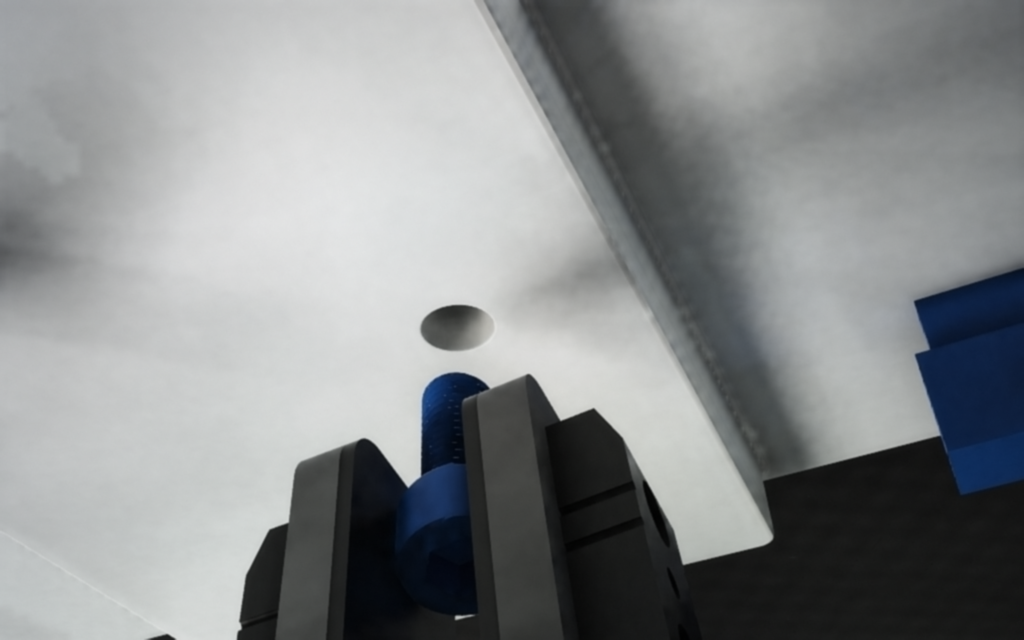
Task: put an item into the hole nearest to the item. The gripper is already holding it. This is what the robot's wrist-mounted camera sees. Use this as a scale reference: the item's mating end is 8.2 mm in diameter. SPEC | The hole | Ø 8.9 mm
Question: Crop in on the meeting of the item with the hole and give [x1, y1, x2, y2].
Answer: [240, 120, 760, 640]
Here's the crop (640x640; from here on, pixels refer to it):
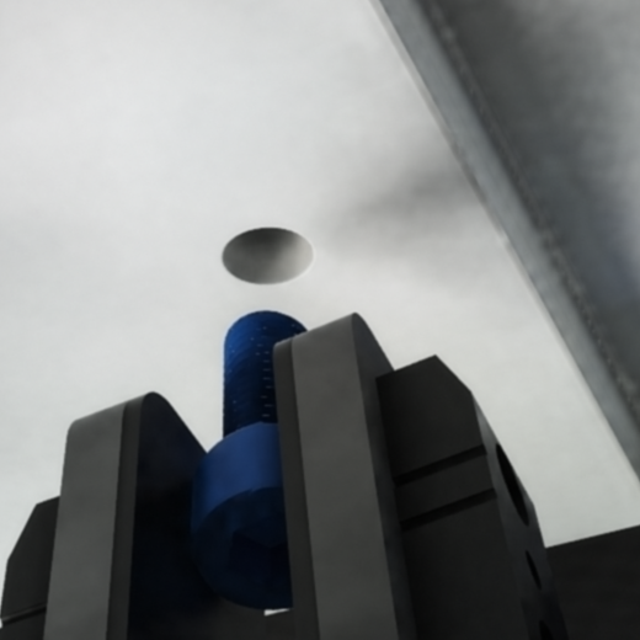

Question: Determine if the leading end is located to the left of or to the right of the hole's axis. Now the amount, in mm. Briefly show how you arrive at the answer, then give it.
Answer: Leading end at [267, 344], hole at [268, 257]
Gap along the axis ≈ 12.8 mm
Pushed straight in, it lands at [264, 238]
Its miss has a component of 3.5 px left
Scale that way ≈ 10.05 px/mm
Offset = 3.5 / 10.05 = 0.3 mm
Final answer: 0.3 mm left

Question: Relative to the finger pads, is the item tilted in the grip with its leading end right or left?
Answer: Left

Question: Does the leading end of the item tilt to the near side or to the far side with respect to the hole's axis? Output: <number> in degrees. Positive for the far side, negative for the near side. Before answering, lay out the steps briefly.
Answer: If it were straight, the item would be seen about 55° from end-on
It's seen about 34° from end-on
Its tail end leans 55 - 34 = 21° to the near side, so its leading end points to the far side
Final answer: 21

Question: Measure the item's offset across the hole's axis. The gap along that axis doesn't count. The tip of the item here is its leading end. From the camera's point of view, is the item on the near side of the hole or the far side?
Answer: The near side.

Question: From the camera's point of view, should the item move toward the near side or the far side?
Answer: Toward the far side.

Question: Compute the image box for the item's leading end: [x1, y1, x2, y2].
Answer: [223, 307, 311, 379]

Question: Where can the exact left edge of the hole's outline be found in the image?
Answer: [223, 259]

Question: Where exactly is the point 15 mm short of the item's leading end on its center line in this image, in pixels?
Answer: [270, 444]

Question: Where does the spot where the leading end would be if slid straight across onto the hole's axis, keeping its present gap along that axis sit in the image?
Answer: [271, 362]
